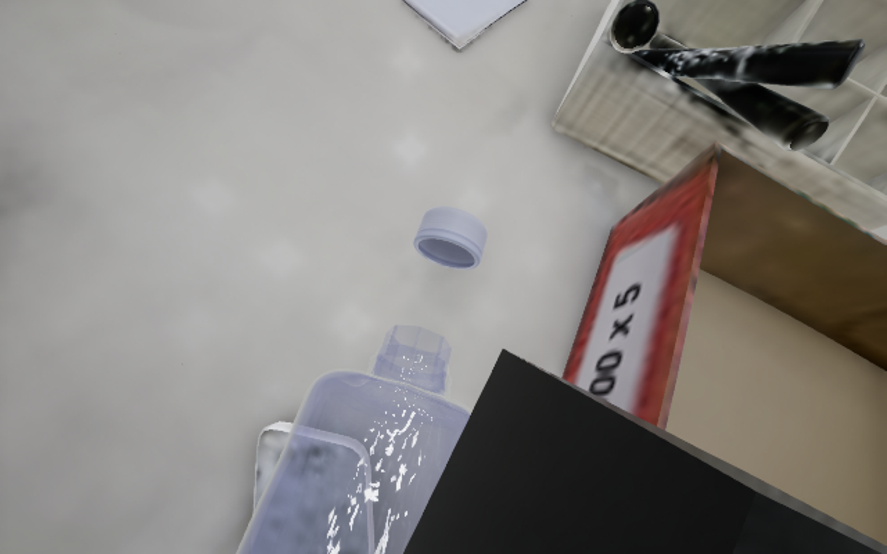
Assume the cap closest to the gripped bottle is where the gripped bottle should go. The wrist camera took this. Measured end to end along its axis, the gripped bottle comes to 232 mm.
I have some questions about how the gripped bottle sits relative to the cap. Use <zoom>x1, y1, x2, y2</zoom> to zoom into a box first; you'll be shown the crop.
<zoom>260, 144, 670, 554</zoom>
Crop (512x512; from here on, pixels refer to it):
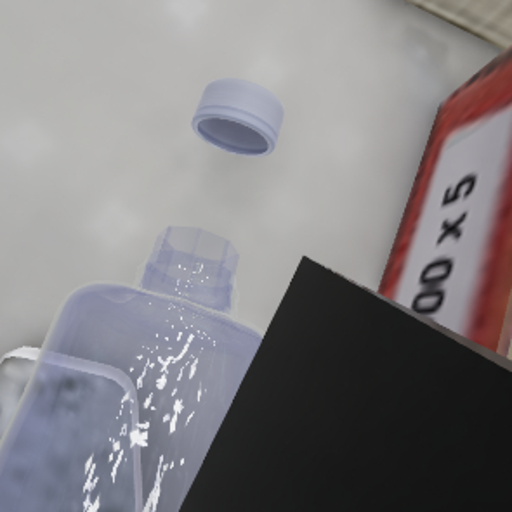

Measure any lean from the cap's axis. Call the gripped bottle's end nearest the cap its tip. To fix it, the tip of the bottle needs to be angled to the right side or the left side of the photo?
It needs to be angled to the right side.

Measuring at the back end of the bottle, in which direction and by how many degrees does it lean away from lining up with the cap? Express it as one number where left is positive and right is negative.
-2°

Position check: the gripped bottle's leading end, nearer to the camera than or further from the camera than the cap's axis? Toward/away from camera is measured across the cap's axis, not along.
Nearer

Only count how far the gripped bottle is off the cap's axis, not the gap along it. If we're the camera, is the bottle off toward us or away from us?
toward us

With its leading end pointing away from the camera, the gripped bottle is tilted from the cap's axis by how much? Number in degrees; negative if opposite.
14

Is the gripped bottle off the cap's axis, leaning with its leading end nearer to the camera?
No

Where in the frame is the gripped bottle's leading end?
[198, 244]

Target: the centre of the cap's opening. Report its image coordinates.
[232, 137]

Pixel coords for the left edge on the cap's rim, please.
[196, 125]

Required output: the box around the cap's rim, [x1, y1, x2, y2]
[197, 118, 268, 154]

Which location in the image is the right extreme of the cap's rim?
[268, 149]

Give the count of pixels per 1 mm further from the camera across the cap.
1.1

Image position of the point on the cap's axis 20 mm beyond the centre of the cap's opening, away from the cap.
[215, 189]

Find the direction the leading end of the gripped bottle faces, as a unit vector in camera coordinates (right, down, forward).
[0.23, -0.81, 0.54]

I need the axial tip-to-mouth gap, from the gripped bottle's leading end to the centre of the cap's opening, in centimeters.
3.98

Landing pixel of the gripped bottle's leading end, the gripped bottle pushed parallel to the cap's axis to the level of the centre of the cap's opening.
[235, 131]

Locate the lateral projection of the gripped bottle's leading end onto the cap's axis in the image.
[196, 246]
